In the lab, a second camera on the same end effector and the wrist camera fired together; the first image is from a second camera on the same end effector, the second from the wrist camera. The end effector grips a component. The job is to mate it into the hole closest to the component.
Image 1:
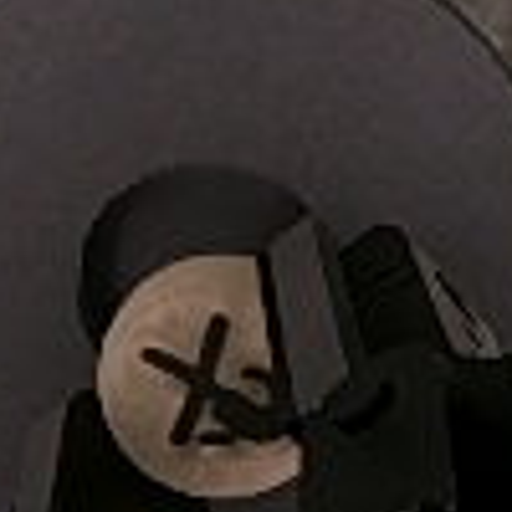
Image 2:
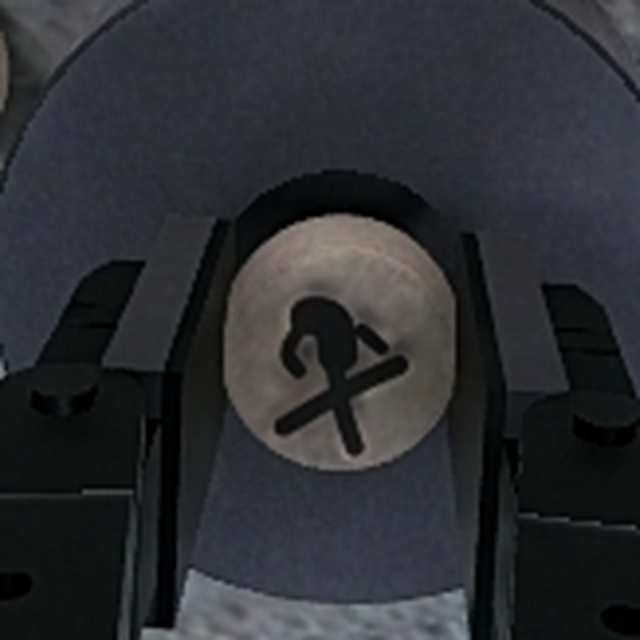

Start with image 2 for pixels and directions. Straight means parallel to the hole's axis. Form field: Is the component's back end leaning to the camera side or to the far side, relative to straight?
The back end leans 4° to the camera side.
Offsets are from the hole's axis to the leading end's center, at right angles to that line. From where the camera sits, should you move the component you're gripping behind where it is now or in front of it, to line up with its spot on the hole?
Behind
